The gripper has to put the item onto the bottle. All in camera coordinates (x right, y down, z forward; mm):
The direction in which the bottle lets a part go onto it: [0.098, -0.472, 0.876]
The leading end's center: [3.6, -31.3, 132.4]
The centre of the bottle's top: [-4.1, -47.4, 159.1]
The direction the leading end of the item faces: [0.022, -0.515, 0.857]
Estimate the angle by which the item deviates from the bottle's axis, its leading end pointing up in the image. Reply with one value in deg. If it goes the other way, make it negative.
3
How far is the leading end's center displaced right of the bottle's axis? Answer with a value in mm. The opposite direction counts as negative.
10.7
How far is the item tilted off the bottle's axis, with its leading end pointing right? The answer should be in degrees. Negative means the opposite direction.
-4
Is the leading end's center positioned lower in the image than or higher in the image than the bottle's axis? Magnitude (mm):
1.5 mm lower
